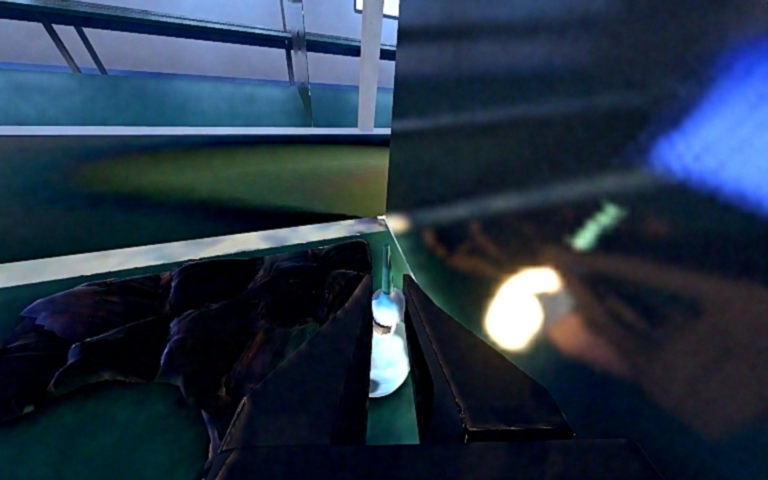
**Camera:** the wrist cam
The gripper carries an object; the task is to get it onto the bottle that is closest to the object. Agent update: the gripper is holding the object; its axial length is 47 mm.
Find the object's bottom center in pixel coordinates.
(388, 311)
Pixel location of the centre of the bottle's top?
(383, 316)
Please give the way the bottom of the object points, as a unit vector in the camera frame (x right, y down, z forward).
[0.03, 0.72, 0.69]
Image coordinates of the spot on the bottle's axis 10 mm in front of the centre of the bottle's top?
(386, 306)
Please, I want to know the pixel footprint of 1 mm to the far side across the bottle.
1.8
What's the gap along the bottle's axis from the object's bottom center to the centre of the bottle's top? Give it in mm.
6 mm
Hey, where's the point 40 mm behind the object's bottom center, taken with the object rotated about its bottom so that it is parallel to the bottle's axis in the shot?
(402, 256)
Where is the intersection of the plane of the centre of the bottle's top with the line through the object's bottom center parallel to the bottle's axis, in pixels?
(387, 316)
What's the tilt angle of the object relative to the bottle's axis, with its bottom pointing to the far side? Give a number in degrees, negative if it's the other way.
2.9
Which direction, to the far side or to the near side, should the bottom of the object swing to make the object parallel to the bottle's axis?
Near side
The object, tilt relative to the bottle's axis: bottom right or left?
Right
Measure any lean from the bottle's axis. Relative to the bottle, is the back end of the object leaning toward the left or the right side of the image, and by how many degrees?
Toward the left side, 8.2 degrees
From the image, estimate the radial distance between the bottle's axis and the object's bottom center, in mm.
2 mm
